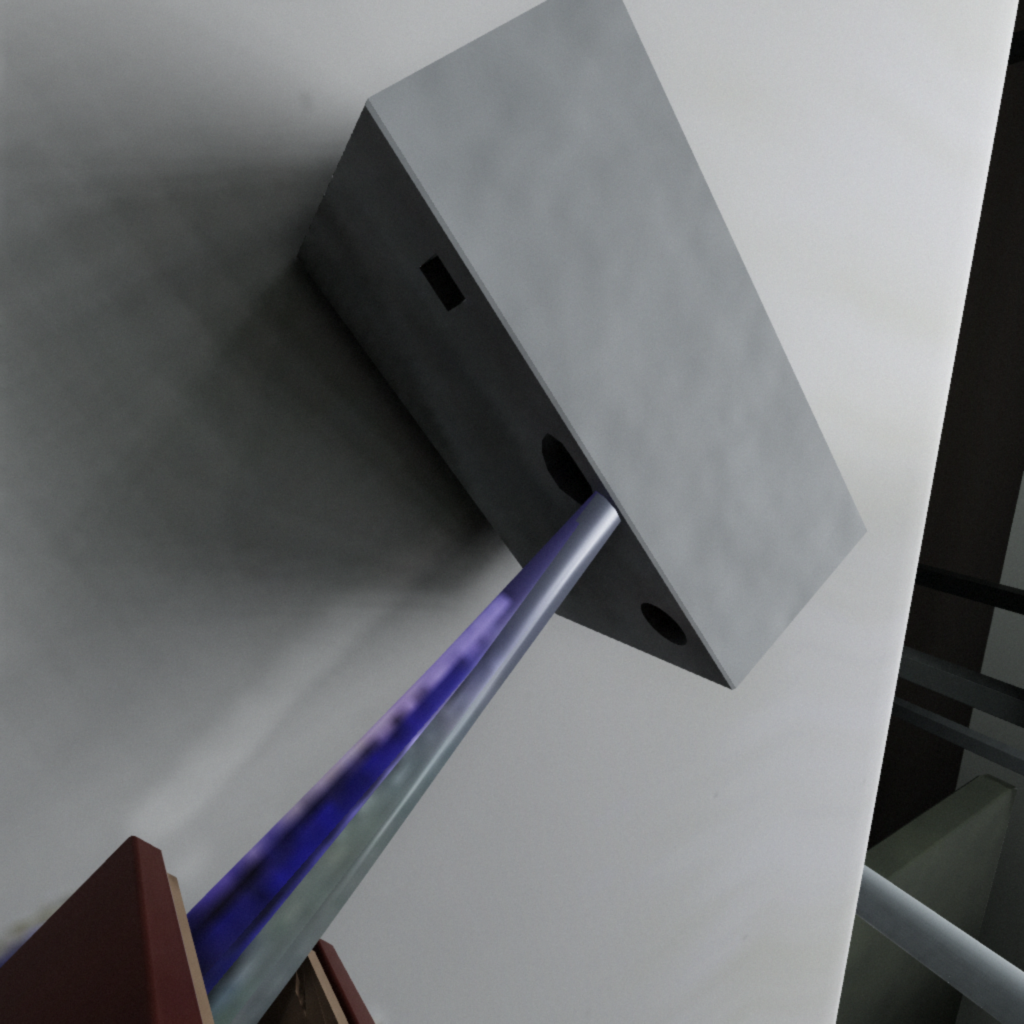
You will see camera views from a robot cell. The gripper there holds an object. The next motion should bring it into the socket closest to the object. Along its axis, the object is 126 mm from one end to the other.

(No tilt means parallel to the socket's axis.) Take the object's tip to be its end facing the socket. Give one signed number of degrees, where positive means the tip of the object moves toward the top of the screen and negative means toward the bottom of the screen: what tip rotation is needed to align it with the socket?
-5

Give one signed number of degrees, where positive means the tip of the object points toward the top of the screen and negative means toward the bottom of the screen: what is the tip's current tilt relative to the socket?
5

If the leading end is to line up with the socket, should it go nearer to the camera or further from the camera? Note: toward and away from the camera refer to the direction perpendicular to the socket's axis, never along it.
Further

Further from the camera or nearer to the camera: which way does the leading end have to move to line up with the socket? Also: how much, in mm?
Further, 5.1 mm

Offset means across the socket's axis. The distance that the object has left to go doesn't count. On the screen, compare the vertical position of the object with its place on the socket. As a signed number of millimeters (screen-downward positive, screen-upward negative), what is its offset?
+7.0 mm

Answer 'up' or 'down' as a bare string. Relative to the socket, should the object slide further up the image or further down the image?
up
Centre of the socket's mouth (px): (565, 473)
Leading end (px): (607, 507)
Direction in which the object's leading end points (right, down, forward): [0.64, -0.70, 0.31]
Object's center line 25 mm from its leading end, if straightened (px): (462, 645)
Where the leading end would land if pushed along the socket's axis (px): (614, 501)
